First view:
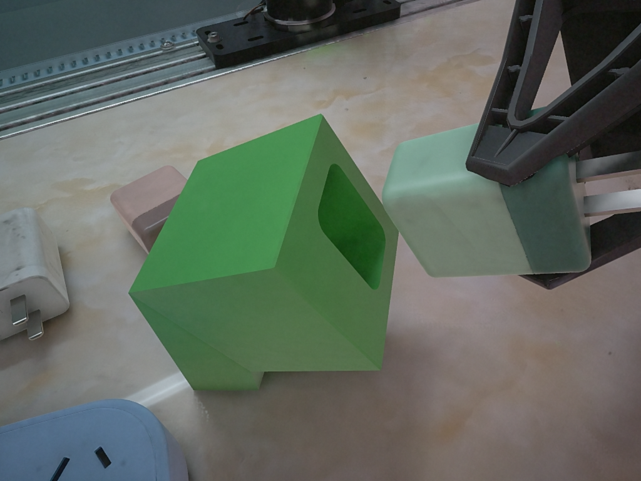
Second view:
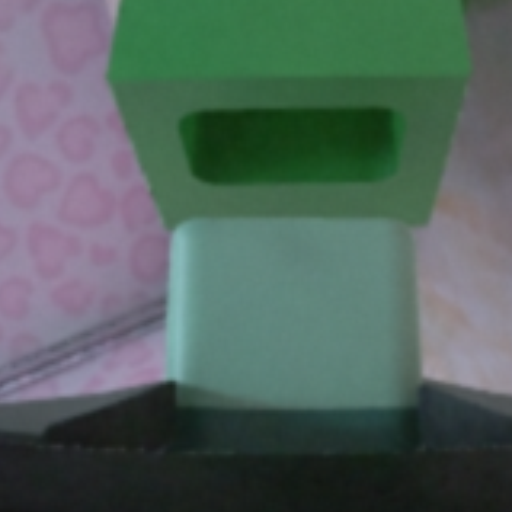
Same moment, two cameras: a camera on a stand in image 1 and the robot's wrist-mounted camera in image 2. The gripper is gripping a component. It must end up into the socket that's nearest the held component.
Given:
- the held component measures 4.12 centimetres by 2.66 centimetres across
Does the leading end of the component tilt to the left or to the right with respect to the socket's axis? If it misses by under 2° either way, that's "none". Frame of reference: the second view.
none
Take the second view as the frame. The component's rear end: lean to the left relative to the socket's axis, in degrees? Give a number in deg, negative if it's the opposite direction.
1
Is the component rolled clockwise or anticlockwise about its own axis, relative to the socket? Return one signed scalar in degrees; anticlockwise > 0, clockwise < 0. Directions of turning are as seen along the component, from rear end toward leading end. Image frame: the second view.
-2
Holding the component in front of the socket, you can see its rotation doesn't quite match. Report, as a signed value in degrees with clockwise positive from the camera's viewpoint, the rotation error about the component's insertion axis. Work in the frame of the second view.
+2 degrees
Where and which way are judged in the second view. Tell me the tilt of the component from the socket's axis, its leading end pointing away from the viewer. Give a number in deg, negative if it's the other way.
-6
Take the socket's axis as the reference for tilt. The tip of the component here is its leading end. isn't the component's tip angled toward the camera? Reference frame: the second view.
yes
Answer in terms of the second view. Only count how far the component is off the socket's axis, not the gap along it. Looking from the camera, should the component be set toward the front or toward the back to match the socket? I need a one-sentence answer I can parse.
It should be set toward the back.
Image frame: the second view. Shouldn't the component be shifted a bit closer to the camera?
No
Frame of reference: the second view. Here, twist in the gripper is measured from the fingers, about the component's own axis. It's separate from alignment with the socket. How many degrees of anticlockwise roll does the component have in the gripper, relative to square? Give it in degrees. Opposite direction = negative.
0
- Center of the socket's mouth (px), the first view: (356, 228)
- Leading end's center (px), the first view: (412, 213)
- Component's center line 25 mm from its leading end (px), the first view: (495, 202)
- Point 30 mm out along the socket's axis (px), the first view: (443, 210)
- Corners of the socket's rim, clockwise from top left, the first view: (332, 156), (387, 233), (377, 296), (314, 222)
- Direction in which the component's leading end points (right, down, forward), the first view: [-0.80, 0.09, 0.59]
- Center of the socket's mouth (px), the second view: (292, 148)
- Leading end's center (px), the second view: (293, 239)
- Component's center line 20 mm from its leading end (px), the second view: (293, 349)
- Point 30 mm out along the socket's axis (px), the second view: (293, 295)
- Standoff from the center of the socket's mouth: 19.9 mm
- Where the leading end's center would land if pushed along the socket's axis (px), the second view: (293, 144)
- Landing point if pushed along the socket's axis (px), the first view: (357, 225)
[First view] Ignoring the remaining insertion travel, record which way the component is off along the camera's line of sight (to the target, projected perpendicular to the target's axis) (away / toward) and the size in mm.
Away, 1.2 mm
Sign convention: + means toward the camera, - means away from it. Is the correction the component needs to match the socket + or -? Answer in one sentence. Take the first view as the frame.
The correction is +.
